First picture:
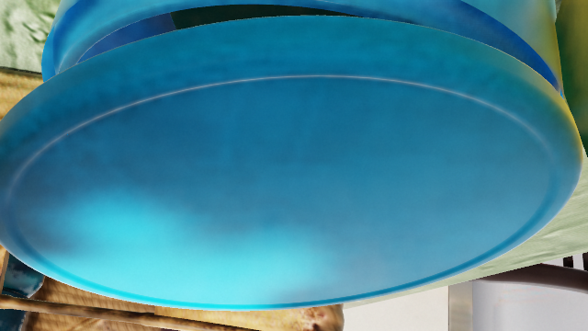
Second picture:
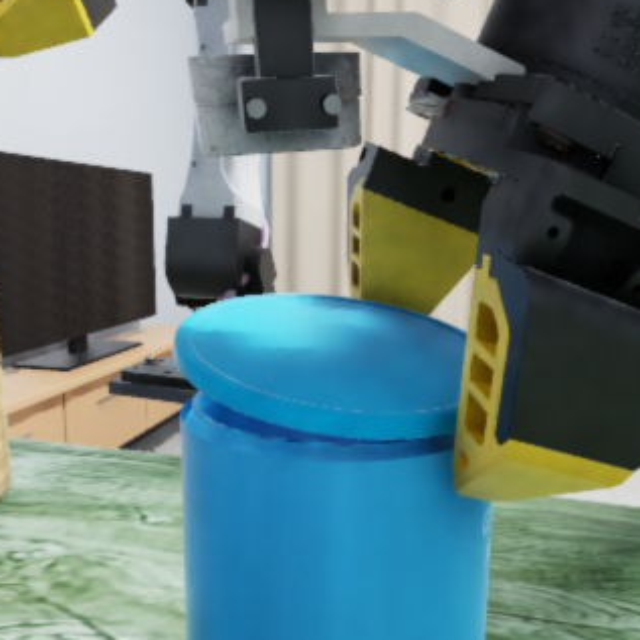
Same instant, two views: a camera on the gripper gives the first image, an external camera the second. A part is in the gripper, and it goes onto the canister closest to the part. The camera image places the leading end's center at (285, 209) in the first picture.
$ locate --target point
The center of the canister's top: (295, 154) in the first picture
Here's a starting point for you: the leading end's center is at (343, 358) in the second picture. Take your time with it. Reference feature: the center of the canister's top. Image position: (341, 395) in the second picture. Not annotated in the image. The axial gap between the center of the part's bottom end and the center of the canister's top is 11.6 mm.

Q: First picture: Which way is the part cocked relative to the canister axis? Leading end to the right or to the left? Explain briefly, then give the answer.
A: Leading end at (285, 209)
10 mm back along its center line: (289, 260)
If it were straight, that would be at (278, 261)
The difference has a component of 10.1 px to the right
At about 5.63 px/mm, that's 10.1 / 5.63 = 1.8 mm
Its back end leans asin(1.8 / 10) = 10° that way, so its leading end points to the left
Answer: left
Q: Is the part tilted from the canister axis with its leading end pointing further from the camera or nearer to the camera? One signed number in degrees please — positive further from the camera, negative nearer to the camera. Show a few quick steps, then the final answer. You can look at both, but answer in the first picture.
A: If it were straight, the part would be seen about 70° from end-on
It's seen about 65° from end-on
Its back end leans 70 - 65 = 5° nearer to the camera, so its leading end points further from the camera
Answer: 5
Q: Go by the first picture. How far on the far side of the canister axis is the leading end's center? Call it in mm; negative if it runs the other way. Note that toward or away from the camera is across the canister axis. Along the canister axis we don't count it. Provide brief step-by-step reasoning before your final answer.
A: The first picture: leading end at (285, 209), canister at (295, 154)
The second picture: leading end at (343, 358), canister at (341, 395)
Let g be the gap along the axis, d the offset away from the first picture's camera, and s the offset to the right in the first picture
s ≈ -0.6 mm
In the first picture it looks 10.2 mm out along the axis: 0.9 g + 0.43 d = 10.2
In the second picture it looks 0.4 mm across the axis (right is positive): -0.99 d + 0.14 s = 0.4
Solving: g = 11.6 mm, d = -0.5 mm
Answer: -0.5
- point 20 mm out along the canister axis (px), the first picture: (282, 254)
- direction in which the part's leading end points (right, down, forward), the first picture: [-0.07, -0.87, 0.49]
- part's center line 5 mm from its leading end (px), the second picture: (345, 343)
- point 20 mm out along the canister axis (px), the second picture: (342, 332)
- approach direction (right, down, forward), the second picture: [-0.02, 0.99, 0.17]
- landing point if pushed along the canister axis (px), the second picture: (342, 395)
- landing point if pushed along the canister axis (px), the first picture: (292, 153)
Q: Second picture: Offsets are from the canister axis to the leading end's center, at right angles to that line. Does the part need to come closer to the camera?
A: Yes.
